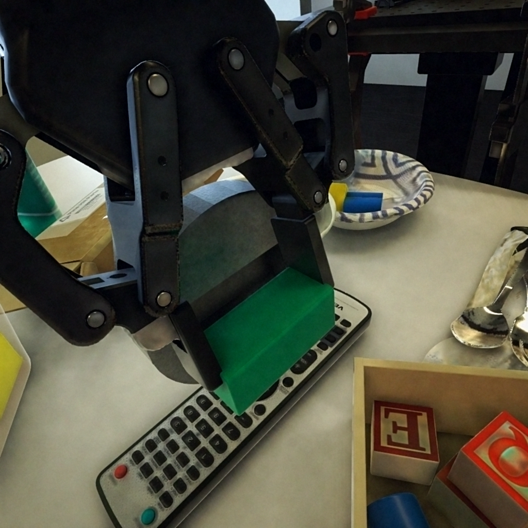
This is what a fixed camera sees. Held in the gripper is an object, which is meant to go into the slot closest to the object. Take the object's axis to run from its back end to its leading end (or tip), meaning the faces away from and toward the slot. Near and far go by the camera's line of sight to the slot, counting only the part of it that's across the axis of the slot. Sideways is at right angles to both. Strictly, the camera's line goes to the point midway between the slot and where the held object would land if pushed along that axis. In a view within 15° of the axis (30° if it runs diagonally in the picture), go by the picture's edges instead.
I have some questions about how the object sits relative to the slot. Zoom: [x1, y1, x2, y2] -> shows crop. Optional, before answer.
[10, 190, 260, 440]
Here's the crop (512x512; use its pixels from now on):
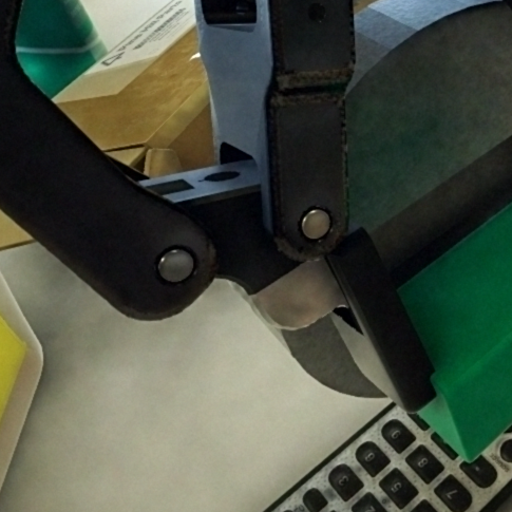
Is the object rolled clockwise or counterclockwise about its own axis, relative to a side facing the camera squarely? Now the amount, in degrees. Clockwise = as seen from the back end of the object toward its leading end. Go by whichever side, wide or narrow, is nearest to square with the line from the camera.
clockwise, 26°
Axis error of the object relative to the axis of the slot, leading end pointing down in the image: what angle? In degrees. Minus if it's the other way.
0
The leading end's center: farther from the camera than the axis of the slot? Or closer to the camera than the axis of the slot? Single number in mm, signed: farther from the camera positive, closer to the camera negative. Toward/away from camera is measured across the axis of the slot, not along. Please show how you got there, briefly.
Leading end at (484, 265), slot at (475, 212)
Gap along the axis ≈ 18.4 mm
Pushed straight in, it lands at (433, 227)
Its miss has a component of 25.2 px closer to the camera
Scale that way ≈ 2.6 px/mm
Offset = 25.2 / 2.6 = 9.7 mm
Final answer: -9.7
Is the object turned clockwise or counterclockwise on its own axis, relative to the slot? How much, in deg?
counterclockwise, 1°
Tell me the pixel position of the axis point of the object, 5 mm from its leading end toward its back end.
(500, 276)
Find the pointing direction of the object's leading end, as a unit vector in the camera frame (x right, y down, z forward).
[-0.69, -0.38, 0.62]
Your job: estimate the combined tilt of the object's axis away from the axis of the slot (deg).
1°
